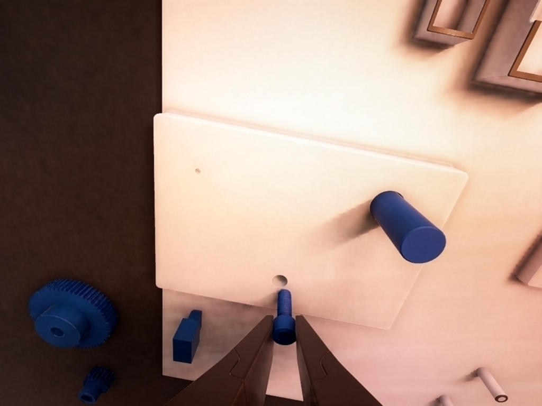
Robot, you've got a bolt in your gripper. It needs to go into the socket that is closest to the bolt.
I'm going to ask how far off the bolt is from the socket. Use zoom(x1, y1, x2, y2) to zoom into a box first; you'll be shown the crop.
zoom(240, 250, 340, 350)
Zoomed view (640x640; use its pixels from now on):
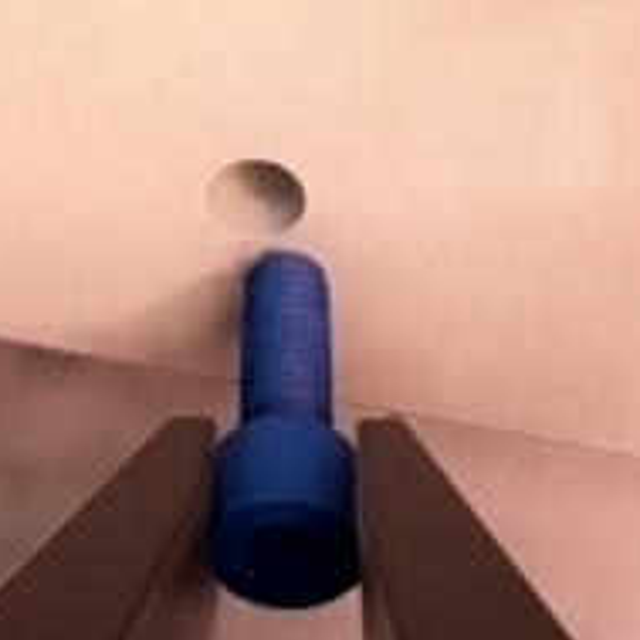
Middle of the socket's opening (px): (255,200)
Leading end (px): (286,284)
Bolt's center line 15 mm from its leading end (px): (286,415)
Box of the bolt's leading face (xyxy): [243, 251, 329, 317]
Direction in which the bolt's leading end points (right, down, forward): [0.05, -0.40, 0.91]
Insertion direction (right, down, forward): [0.07, -0.39, 0.92]
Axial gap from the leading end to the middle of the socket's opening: 1.3 mm
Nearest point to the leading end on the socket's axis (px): (254,210)
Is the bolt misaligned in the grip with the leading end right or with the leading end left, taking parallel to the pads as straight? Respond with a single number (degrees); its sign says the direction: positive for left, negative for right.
1
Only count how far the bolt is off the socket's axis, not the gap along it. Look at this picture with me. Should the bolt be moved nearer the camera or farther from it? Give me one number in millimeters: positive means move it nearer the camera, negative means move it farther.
+8.5 mm
